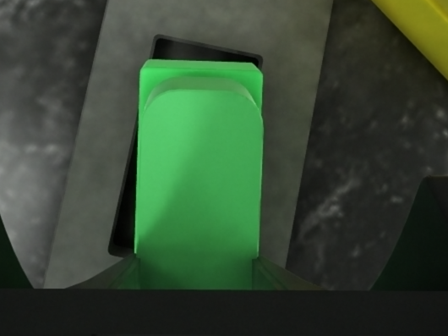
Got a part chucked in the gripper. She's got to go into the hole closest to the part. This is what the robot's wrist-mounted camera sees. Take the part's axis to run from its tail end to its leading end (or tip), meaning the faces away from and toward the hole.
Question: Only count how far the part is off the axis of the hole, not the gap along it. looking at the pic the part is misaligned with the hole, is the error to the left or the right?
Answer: to the right
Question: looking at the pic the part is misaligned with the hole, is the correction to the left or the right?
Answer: to the left
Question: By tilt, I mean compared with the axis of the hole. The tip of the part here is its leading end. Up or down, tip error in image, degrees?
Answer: Up 11°
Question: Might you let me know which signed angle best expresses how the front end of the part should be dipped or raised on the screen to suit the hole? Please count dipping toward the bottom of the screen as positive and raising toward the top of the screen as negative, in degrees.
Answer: +11°
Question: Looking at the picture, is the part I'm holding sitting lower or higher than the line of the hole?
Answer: lower
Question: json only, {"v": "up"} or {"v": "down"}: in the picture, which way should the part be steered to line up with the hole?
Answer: {"v": "up"}
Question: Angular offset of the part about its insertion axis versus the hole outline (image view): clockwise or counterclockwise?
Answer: counterclockwise
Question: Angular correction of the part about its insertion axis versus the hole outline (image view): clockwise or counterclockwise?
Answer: clockwise
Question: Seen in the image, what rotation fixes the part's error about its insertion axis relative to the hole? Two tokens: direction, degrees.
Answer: clockwise 10
